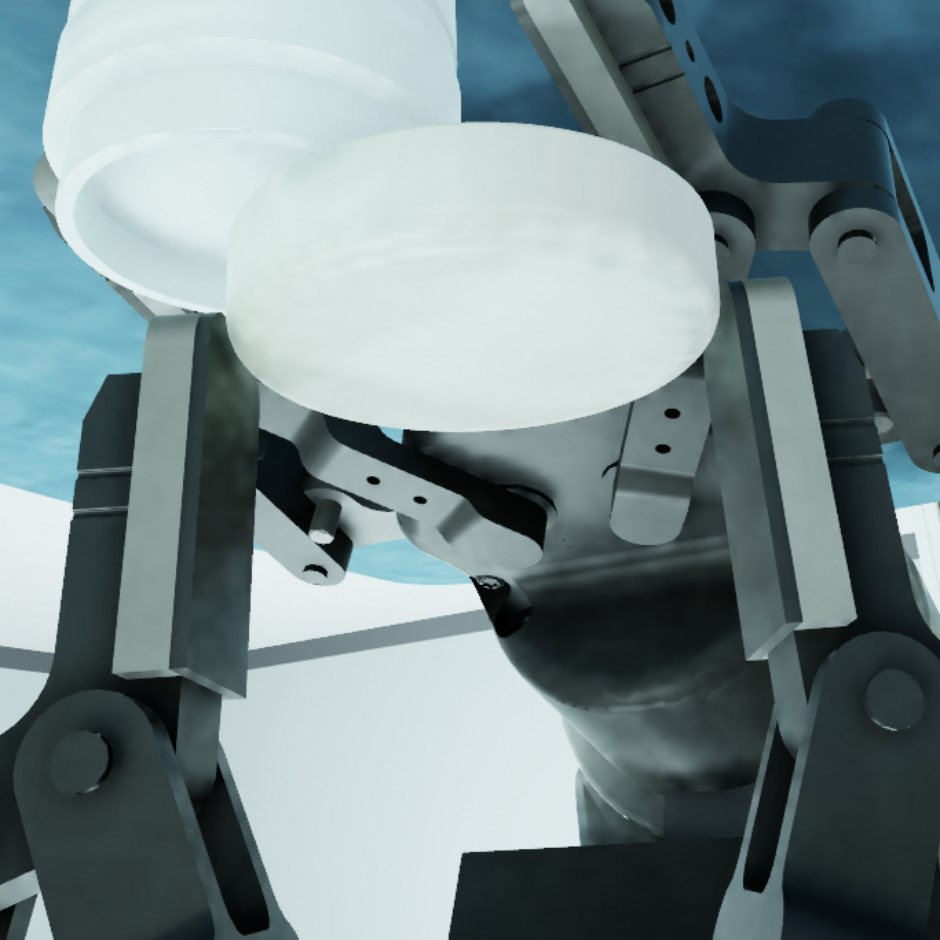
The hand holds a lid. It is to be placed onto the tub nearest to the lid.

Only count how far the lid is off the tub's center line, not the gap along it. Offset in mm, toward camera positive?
5.7 mm
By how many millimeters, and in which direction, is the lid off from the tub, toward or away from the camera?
5.7 mm toward the camera
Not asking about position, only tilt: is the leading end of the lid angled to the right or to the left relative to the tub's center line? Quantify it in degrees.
1° left
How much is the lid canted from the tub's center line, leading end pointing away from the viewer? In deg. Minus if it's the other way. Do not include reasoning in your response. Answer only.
-1
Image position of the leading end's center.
[474, 259]
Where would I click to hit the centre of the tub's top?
[255, 238]
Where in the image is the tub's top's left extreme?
[59, 230]
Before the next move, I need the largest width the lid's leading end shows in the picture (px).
484
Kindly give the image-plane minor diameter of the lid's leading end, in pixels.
234
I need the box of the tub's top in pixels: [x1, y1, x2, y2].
[59, 129, 440, 320]
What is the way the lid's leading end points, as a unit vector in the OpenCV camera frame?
[-0.06, -0.90, 0.42]
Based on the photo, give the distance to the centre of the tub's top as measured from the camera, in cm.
13.6 cm
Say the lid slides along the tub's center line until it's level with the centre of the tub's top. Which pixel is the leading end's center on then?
[474, 223]
